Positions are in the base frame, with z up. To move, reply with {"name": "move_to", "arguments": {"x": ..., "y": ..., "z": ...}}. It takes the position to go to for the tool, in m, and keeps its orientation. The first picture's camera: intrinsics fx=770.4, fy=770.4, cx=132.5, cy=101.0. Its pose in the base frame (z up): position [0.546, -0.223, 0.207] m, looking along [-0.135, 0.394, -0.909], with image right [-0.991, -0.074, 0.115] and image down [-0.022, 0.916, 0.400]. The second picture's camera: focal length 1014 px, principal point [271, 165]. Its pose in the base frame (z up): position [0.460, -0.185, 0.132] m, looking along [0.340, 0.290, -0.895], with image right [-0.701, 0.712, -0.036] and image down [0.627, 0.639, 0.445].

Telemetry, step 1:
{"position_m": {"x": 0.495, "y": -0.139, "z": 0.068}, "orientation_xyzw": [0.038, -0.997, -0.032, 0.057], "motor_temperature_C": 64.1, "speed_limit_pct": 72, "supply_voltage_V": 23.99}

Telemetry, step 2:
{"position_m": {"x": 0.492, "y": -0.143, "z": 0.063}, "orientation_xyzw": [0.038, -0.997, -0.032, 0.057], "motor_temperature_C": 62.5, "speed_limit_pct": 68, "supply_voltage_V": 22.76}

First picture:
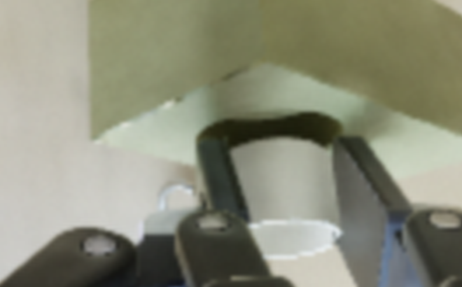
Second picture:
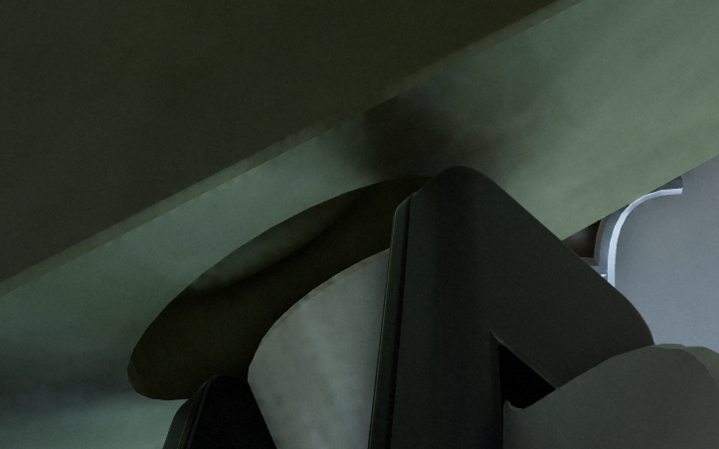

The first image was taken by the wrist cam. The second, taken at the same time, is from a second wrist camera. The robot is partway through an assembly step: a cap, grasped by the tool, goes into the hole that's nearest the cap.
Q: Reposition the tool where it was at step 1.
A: {"name": "move_to", "arguments": {"x": 0.495, "y": -0.139, "z": 0.068}}

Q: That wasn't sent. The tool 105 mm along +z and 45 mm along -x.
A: {"name": "move_to", "arguments": {"x": 0.447, "y": -0.143, "z": 0.168}}
